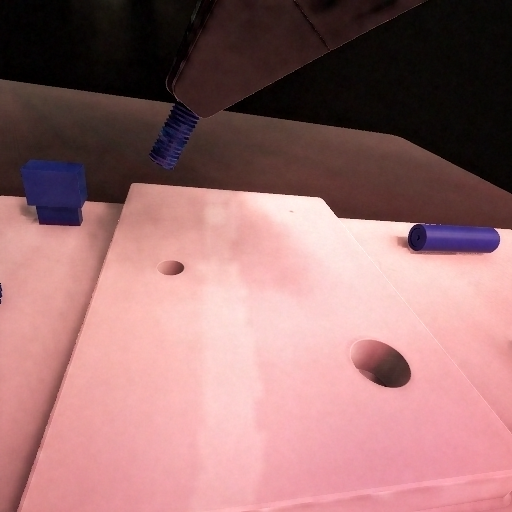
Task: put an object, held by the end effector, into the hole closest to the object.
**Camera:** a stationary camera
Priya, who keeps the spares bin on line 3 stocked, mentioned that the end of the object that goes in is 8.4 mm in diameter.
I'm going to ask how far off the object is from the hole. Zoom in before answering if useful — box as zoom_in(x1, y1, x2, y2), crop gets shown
zoom_in(10, 40, 280, 310)
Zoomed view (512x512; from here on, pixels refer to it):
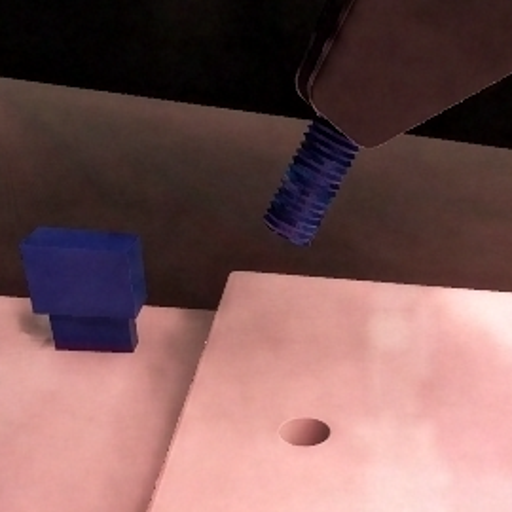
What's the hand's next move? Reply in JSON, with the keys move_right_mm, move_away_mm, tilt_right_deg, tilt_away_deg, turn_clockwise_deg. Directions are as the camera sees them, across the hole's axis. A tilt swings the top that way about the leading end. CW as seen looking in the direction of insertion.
{"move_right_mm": 3.5, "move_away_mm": -5.4, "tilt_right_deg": -23, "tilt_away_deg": -3, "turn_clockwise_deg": 0}
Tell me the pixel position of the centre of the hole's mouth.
(304, 430)
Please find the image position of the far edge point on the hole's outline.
(304, 417)
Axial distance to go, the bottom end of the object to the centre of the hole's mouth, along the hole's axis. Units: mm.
35 mm
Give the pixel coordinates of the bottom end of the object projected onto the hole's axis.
(309, 245)
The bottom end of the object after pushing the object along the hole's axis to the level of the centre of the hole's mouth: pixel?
(285, 414)
